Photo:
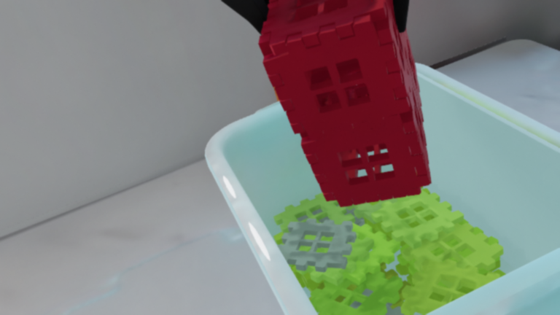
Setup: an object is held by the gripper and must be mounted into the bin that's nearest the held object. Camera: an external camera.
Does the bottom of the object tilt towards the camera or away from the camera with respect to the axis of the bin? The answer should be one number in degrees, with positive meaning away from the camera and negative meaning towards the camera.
9
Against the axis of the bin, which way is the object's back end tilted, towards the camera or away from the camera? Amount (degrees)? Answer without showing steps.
Towards, 9°
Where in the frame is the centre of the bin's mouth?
(379, 159)
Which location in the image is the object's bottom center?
(377, 135)
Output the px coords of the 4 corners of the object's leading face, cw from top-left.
(336, 93), (417, 74), (433, 192), (329, 209)
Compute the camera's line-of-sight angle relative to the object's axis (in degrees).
50°
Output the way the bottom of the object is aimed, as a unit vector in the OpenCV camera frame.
[0.35, 0.70, 0.62]
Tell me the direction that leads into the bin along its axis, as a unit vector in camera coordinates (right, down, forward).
[0.25, 0.82, 0.52]
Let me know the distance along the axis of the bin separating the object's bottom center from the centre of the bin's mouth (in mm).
16.5 mm
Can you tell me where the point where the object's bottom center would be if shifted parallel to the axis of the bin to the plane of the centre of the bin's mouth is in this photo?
(381, 159)
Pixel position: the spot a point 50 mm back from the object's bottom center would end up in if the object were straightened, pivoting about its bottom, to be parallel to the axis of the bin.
(363, 55)
